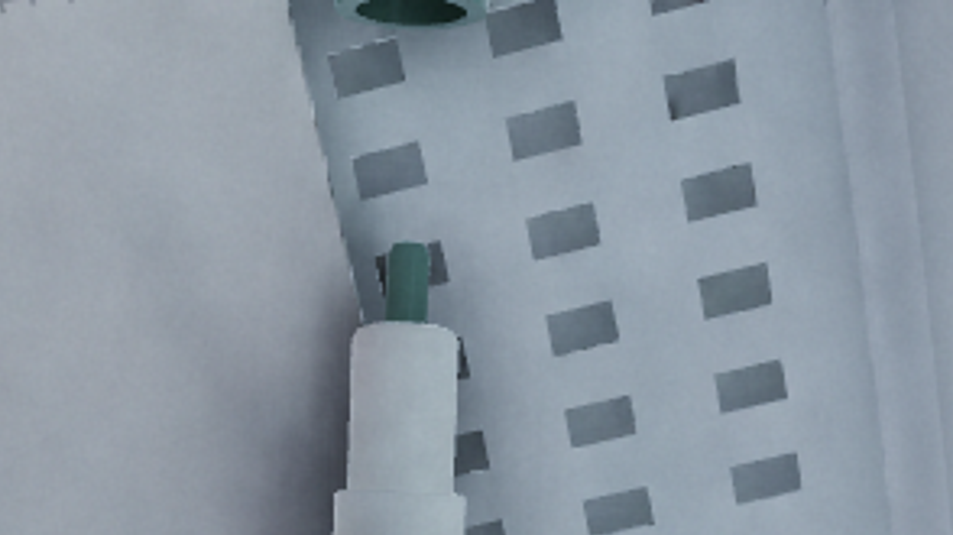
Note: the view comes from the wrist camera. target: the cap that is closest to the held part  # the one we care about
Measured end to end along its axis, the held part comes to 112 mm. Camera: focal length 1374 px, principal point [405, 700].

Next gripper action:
Swing the held part's tail end 8° to the far side, pivoting on its leading end. Move the held part 3.0 mm to the far side. Then guide it straight in.
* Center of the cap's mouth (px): [411, 11]
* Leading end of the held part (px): [408, 240]
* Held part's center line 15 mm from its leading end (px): [403, 406]
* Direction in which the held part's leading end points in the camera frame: [0.03, -0.99, -0.10]
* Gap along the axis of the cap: 20.0 mm
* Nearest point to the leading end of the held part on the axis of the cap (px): [404, 243]
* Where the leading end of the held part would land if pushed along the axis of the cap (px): [415, 3]
